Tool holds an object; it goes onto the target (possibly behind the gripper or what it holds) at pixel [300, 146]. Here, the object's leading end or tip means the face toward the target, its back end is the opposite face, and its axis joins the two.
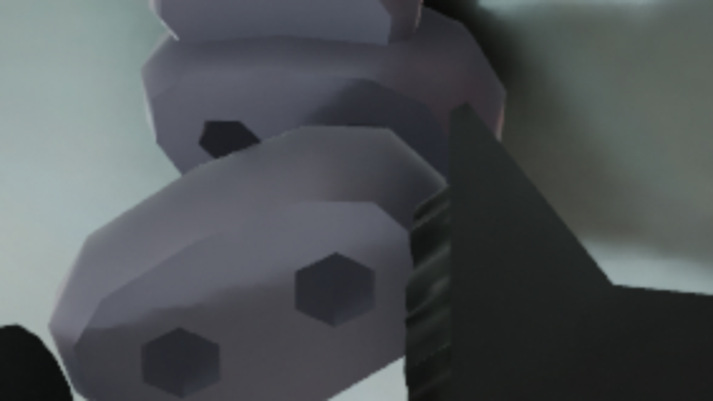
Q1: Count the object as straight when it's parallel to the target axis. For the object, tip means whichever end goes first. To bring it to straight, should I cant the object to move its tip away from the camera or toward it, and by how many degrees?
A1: Tip toward the camera, 22°
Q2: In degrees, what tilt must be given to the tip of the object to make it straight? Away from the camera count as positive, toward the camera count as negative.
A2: -22°
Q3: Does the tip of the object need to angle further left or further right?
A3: Further right
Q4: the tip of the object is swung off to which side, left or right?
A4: left
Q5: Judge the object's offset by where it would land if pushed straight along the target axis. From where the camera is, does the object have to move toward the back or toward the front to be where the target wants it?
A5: back
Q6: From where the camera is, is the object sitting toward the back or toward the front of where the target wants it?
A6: front
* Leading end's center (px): [259, 247]
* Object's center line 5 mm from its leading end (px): [257, 301]
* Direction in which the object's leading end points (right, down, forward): [-0.06, -0.50, 0.87]
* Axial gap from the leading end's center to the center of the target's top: 8.4 mm
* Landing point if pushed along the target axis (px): [308, 141]
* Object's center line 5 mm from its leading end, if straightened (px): [226, 317]
